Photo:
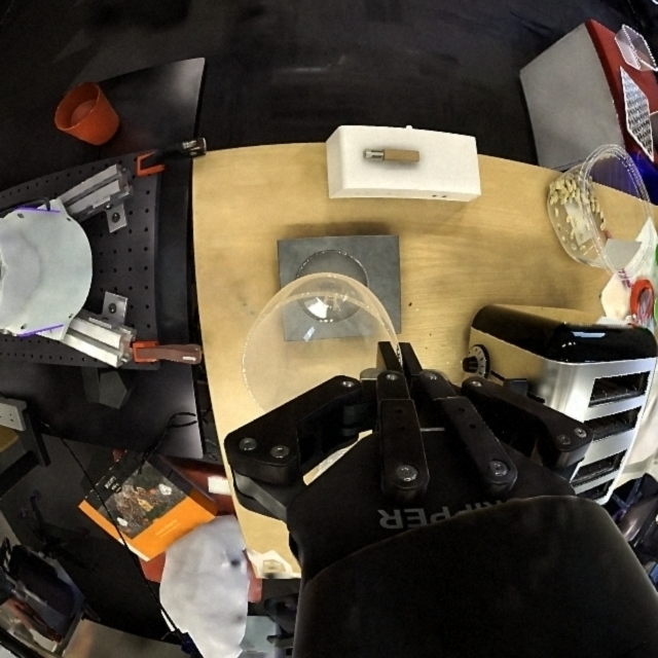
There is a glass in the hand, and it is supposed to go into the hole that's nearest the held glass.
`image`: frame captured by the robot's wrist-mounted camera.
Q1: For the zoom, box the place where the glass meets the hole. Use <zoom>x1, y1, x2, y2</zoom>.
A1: <zoom>240, 210, 430, 400</zoom>
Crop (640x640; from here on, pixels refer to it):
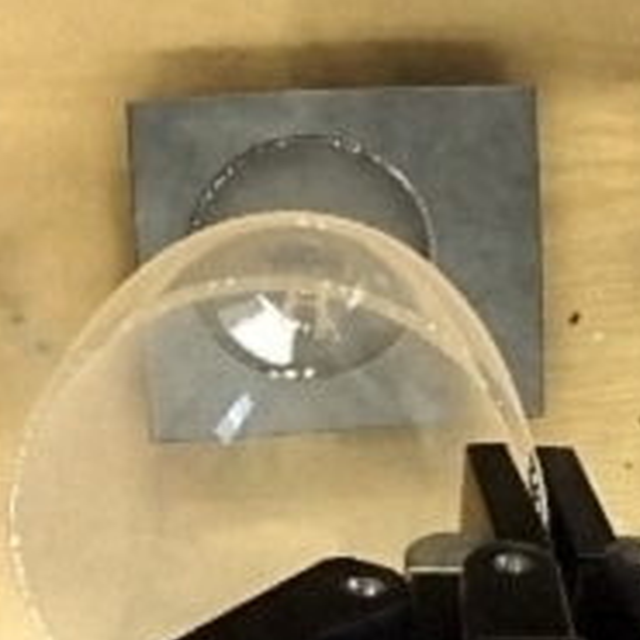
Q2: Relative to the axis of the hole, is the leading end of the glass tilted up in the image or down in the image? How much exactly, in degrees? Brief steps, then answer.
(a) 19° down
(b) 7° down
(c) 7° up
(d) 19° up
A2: Leading end at [311, 260]
50 mm back along its center line: [307, 295]
If it were straight, that would be at [327, 272]
The difference has a component of 22.8 px down in the image
At about 3.57 px/mm, that's 22.8 / 3.57 = 6.4 mm
Its tail end leans asin(6.4 / 50) = 7° that way, so its leading end points up in the image
Answer: c
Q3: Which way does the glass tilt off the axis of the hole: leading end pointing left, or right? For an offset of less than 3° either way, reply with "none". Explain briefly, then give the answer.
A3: Leading end at [311, 260]
50 mm back along its center line: [307, 295]
If it were straight, that would be at [327, 272]
The difference has a component of 20.5 px left
At about 3.58 px/mm, that's 20.5 / 3.58 = 5.7 mm
Its tail end leans asin(5.7 / 50) = 7° that way, so its leading end points right
Answer: right
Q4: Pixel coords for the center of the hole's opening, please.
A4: [308, 258]
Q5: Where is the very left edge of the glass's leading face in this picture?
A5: [189, 258]
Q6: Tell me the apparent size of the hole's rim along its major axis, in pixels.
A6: 245 px
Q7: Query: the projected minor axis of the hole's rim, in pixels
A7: 242 px
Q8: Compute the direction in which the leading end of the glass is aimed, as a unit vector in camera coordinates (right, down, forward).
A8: [0.04, -0.32, 0.95]
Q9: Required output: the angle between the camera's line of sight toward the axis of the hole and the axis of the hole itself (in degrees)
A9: 6°
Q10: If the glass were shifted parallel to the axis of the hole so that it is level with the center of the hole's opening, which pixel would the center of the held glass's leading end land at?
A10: [308, 257]
